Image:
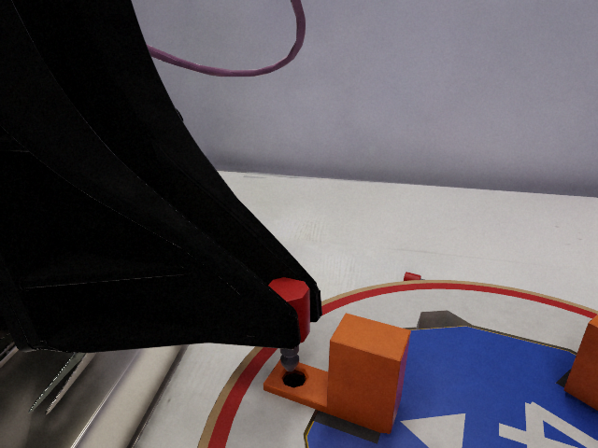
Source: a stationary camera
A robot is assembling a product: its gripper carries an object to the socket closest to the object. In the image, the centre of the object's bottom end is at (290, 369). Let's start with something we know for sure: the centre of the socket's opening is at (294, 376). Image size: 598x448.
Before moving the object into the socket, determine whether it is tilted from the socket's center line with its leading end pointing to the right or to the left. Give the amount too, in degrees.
1.5° right

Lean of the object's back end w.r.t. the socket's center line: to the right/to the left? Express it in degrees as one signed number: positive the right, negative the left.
-1.5

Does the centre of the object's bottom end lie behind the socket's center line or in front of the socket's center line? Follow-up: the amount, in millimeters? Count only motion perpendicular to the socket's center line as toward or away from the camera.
1.8 mm in front

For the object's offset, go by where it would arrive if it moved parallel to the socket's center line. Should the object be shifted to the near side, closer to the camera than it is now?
No

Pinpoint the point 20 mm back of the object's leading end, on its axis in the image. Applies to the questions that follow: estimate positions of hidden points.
(288, 319)

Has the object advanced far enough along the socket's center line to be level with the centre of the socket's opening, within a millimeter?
No

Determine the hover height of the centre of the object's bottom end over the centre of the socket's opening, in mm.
4.8

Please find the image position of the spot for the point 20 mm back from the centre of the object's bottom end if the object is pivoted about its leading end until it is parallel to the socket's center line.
(290, 319)

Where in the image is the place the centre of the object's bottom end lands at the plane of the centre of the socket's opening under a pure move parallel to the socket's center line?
(290, 380)
